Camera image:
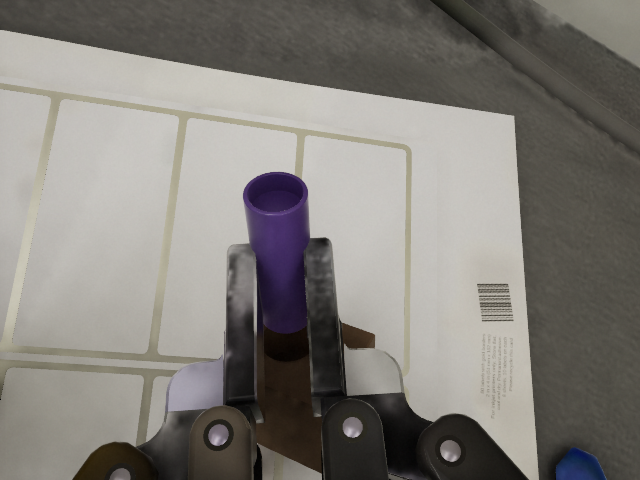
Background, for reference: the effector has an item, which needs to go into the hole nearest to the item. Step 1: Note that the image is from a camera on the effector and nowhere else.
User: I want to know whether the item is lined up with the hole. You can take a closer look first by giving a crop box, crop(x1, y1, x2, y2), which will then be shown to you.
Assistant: crop(90, 130, 430, 470)
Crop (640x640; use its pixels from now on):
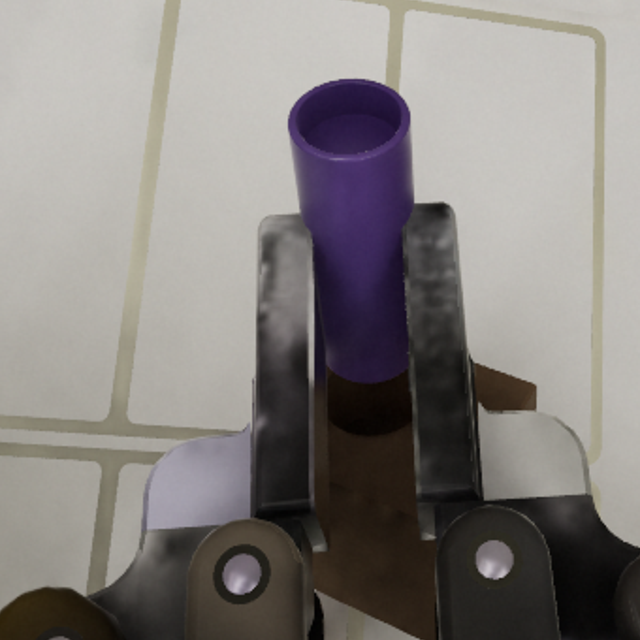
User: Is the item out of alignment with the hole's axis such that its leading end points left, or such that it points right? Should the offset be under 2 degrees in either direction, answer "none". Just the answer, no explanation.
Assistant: none
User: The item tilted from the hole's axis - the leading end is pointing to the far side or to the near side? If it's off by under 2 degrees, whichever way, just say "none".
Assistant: far side
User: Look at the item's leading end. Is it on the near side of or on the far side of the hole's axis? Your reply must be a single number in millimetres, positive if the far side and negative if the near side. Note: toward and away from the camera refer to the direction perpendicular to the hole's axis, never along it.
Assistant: 0.6
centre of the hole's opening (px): [373, 394]
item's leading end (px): [370, 341]
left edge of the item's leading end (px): [319, 347]
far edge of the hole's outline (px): [369, 356]
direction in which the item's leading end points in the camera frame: [0.01, 0.68, 0.73]
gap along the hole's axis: 10.6 mm
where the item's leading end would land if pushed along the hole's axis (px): [374, 391]
